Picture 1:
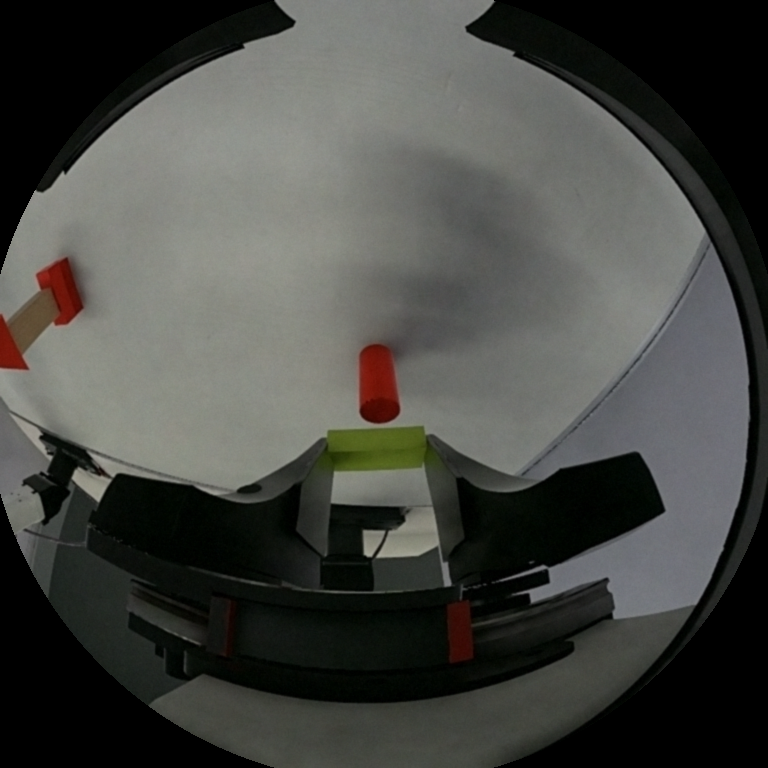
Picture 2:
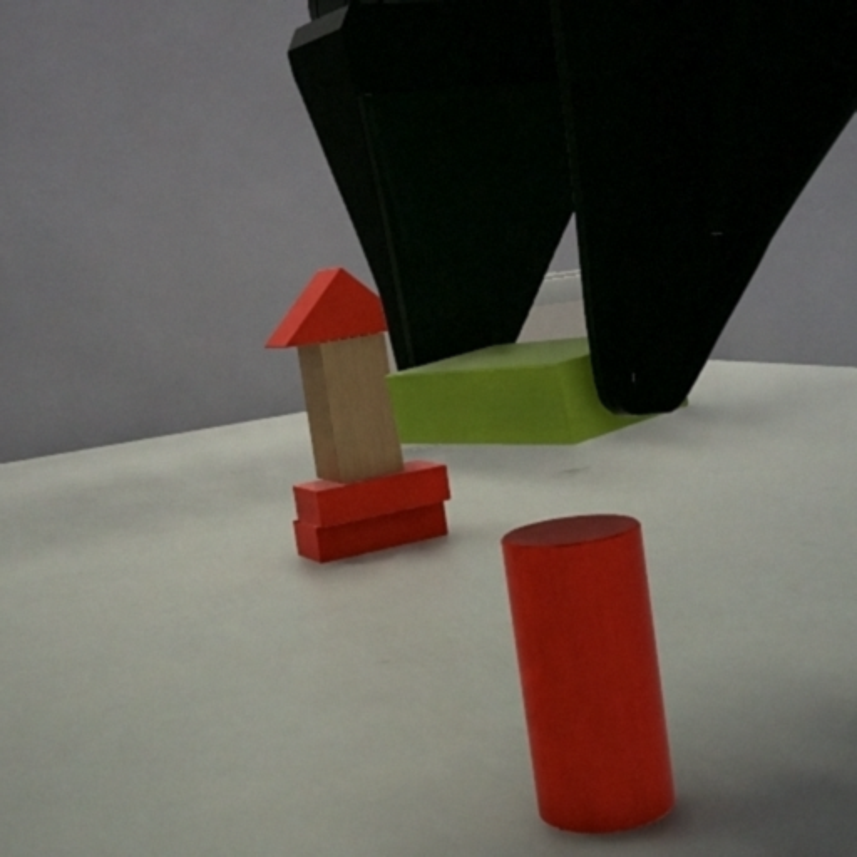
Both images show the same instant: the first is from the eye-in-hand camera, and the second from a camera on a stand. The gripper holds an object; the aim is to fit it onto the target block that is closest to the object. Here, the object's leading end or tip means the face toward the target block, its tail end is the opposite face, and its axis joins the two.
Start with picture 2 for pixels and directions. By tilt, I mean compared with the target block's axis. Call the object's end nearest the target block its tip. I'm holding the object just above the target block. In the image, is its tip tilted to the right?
Yes
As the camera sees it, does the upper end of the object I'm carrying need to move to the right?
Yes
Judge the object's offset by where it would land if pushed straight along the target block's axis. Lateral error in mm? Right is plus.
-3 mm
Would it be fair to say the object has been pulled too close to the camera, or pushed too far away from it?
pushed
